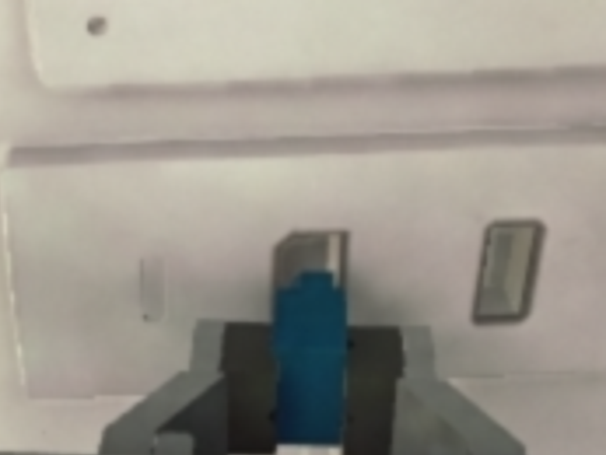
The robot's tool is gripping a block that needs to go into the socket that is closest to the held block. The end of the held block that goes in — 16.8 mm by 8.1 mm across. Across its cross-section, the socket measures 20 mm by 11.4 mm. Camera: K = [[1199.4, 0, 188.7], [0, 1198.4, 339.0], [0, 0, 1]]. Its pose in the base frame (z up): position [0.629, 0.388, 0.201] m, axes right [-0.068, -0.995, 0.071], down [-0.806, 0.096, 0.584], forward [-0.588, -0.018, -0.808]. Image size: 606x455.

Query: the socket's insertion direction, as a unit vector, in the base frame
[0.00, 0.00, -1.00]
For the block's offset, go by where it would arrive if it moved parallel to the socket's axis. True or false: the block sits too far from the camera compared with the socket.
True
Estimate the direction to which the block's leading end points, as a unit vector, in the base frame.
[0.00, -0.17, -0.99]
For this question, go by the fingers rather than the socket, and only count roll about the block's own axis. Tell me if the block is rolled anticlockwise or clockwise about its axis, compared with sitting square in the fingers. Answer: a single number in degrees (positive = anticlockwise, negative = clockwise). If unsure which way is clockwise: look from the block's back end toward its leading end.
2
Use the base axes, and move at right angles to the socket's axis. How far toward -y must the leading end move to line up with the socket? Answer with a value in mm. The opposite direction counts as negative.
-0.3
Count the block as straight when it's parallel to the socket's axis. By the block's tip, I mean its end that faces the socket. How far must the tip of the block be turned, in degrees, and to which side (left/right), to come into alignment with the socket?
10 degrees, left
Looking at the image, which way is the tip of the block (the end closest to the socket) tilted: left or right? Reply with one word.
right
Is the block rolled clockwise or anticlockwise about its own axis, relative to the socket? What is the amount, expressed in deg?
Anticlockwise, 3°
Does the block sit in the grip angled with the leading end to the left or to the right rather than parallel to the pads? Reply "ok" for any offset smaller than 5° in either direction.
ok
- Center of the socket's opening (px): [308, 283]
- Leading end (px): [312, 309]
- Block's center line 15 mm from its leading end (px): [310, 358]
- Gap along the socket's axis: 3.5 mm
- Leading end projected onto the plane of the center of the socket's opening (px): [309, 298]
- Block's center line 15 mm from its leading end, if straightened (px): [325, 357]
